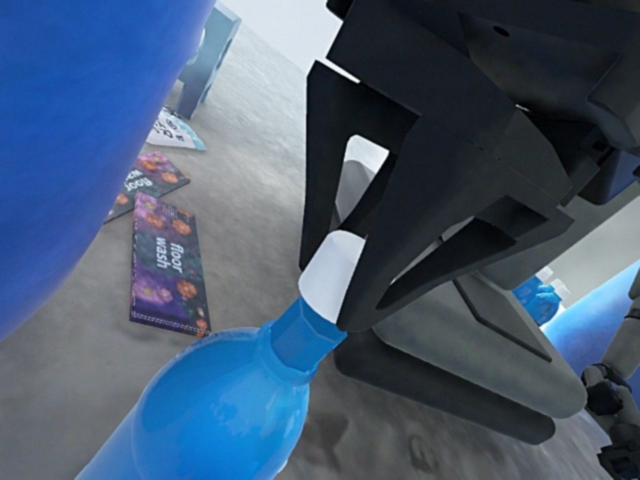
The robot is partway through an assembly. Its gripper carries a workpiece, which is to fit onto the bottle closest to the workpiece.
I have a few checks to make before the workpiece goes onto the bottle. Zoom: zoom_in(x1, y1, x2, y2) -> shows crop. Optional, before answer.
zoom_in(250, 220, 400, 370)
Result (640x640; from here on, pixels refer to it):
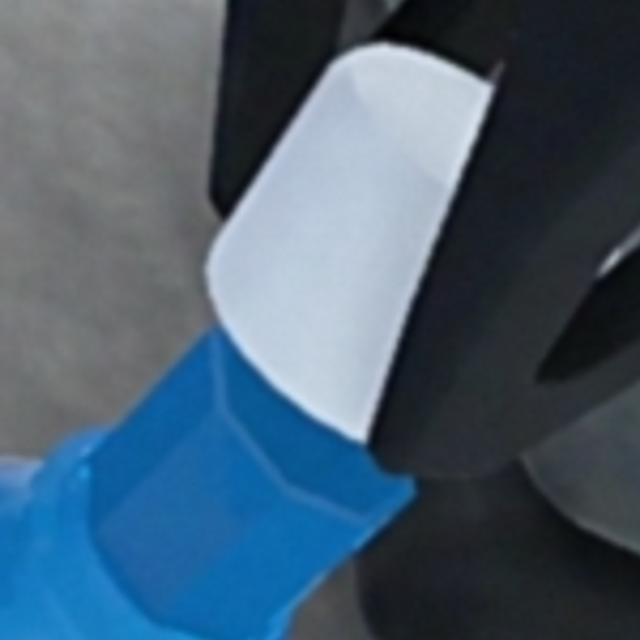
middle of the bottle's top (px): [313, 412]
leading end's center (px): [348, 334]
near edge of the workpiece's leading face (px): [284, 394]
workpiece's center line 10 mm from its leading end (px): [403, 257]
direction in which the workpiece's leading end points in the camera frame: [-0.50, 0.78, 0.38]
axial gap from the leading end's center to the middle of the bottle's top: 6.9 mm
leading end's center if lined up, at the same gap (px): [358, 368]
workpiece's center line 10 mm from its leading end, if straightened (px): [414, 267]
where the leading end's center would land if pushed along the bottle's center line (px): [304, 377]

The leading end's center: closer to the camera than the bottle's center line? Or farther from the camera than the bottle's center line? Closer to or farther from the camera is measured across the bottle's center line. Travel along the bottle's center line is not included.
farther

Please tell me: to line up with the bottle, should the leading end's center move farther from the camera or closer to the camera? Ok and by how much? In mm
3.1 mm closer

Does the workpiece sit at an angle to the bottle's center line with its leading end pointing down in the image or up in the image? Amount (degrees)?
8 degrees down
